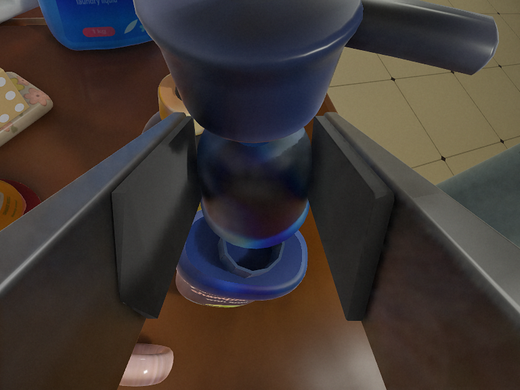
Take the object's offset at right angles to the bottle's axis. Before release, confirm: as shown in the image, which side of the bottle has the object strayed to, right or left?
Left

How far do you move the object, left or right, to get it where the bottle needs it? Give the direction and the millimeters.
9.6 mm right

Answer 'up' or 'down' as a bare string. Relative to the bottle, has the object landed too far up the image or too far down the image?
up

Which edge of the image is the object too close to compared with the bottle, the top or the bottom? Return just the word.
top

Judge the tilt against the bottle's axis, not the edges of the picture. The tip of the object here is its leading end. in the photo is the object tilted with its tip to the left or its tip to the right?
right

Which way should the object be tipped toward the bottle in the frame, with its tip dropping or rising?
rising
